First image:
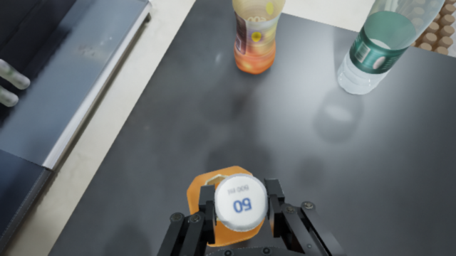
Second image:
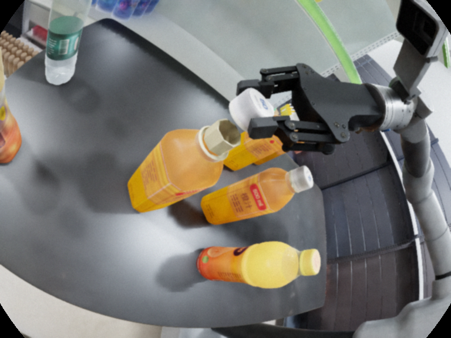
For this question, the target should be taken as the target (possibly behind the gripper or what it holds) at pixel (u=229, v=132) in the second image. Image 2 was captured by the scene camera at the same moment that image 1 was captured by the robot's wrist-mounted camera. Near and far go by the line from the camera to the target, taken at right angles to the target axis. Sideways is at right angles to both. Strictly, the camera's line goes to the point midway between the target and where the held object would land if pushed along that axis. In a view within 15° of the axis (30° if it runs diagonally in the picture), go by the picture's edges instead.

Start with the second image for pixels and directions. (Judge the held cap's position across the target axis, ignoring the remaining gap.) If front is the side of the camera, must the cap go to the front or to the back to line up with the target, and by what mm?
To the front, 16.0 mm.

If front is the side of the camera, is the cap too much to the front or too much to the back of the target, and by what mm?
Too much to the back, 16.0 mm.

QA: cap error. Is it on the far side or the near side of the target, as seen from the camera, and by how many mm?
Far side, 16.0 mm

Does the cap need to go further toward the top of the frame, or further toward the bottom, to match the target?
Further toward the bottom

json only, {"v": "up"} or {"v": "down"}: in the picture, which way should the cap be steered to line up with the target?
{"v": "down"}
